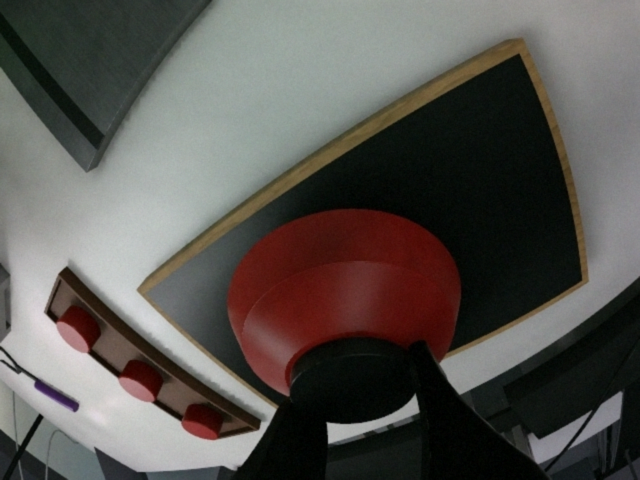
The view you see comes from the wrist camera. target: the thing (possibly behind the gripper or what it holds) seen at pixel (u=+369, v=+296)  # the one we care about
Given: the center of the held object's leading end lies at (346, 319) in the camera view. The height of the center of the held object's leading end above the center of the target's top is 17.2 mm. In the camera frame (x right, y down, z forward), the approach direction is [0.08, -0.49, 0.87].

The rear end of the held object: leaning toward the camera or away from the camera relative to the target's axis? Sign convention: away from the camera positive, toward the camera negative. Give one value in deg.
-0.1

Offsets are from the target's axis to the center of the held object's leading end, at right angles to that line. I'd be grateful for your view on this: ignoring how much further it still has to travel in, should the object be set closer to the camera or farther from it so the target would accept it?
farther

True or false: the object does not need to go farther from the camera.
False

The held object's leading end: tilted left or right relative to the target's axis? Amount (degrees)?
Left, 5.1°
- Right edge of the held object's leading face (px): (459, 305)
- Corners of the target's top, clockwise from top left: (134, 290), (522, 35), (589, 282), (281, 413)
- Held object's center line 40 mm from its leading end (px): (354, 395)
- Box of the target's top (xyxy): [134, 35, 589, 413]
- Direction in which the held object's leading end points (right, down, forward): [-0.01, -0.49, 0.87]
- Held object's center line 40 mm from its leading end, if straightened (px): (344, 395)
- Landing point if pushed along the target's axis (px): (347, 294)
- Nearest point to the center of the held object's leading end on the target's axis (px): (371, 320)
